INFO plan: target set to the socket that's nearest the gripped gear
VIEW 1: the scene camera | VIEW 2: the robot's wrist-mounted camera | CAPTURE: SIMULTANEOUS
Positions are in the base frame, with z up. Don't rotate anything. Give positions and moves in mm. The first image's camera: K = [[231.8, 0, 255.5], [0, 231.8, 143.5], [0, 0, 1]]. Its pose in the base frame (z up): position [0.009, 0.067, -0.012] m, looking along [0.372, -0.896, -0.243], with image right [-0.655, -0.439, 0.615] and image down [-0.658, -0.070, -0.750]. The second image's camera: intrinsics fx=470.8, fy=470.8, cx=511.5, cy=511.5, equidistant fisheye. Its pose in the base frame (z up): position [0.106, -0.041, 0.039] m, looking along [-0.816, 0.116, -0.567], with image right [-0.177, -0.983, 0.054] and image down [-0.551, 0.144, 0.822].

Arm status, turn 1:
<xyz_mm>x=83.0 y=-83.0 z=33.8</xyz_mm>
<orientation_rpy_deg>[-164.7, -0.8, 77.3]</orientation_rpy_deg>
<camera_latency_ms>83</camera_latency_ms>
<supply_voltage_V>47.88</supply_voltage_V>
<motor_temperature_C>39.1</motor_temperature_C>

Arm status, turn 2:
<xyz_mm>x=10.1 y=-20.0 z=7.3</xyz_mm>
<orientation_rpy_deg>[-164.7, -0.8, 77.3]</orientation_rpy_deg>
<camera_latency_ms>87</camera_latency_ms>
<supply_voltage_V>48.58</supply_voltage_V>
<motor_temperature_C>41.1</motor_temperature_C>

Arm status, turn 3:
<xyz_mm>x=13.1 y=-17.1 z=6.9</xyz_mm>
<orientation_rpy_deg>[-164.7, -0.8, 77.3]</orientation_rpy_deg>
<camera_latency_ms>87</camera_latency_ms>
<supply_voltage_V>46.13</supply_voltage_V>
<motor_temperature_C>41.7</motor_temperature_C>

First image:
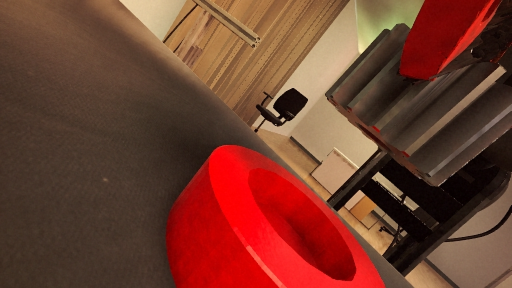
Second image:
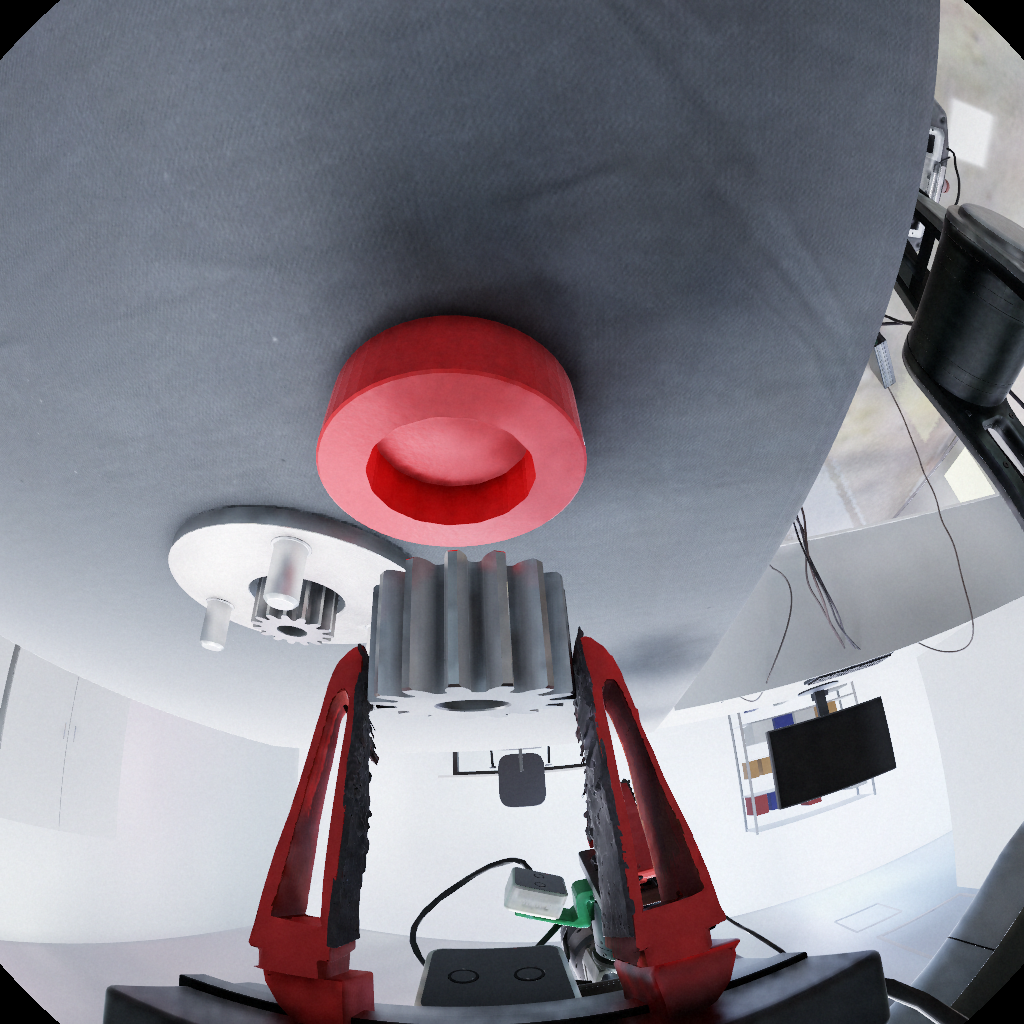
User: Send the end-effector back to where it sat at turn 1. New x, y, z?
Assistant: x=83.0 y=-83.0 z=33.8
